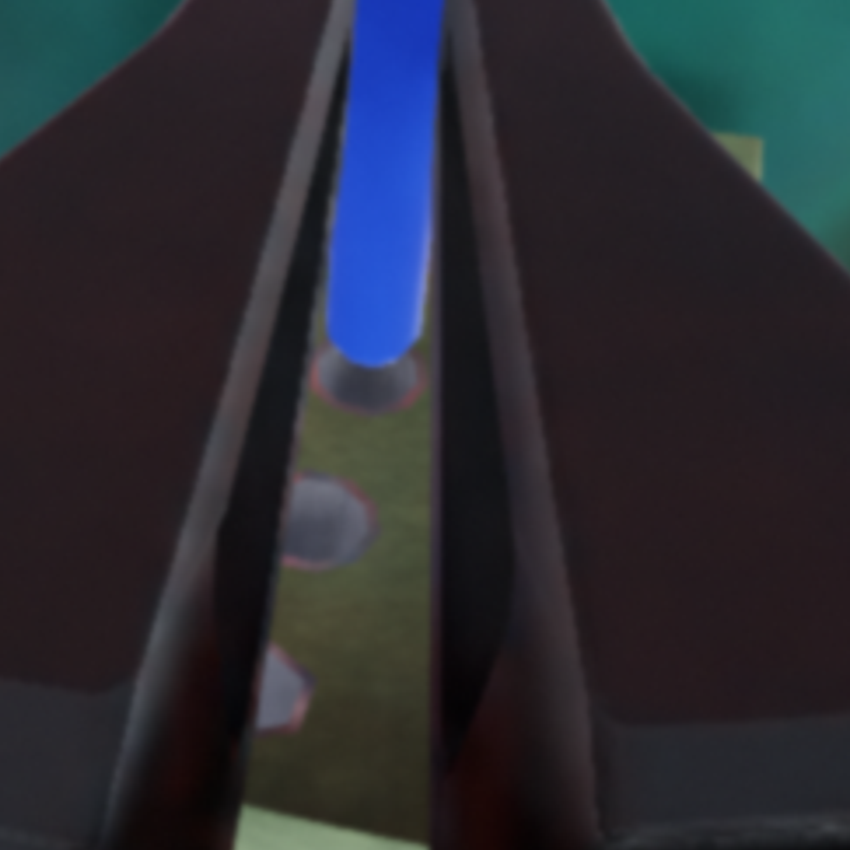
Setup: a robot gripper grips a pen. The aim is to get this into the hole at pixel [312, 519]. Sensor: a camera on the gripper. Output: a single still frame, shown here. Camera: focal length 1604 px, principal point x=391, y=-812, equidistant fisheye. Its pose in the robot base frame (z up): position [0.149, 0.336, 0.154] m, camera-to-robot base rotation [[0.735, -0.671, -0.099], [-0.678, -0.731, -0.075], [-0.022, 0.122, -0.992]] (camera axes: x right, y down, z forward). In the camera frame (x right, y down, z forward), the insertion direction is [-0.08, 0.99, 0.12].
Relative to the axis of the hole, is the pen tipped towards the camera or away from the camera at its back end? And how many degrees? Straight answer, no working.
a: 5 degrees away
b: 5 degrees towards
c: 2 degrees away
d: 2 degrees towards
d
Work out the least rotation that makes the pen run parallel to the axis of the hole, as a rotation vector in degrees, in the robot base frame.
[-1, 1, -1]
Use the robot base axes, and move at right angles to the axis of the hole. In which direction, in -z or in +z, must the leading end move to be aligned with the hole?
+z
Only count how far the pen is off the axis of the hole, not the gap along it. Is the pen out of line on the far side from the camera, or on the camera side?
On the far side from the camera, 9.2 mm.
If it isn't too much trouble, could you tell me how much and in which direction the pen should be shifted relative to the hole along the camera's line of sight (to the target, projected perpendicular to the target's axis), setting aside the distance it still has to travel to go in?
9.2 mm toward the camera
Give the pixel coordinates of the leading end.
x=371, y=343
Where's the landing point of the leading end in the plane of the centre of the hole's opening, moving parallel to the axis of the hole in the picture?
x=359, y=446
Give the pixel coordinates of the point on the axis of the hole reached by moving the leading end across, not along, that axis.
x=321, y=418
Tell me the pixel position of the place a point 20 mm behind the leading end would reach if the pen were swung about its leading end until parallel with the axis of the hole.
x=389, y=180
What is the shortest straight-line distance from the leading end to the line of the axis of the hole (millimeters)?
9.8
